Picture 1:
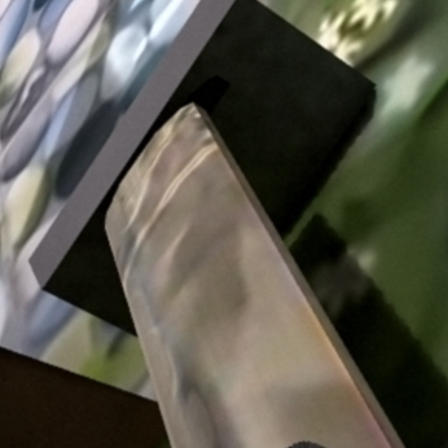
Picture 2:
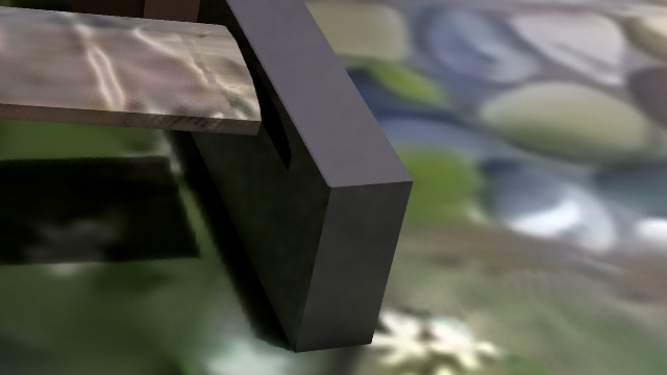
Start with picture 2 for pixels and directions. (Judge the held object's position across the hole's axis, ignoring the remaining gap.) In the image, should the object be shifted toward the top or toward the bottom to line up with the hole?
Toward the bottom
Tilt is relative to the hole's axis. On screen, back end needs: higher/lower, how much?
Lower, 7°
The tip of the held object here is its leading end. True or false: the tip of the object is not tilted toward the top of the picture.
True
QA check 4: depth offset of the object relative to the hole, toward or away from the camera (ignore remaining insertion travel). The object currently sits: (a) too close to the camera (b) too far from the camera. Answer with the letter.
b
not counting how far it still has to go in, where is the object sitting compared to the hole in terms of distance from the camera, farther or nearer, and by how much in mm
farther, 5 mm
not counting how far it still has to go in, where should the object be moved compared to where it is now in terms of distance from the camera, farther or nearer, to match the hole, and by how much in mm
nearer, 5 mm
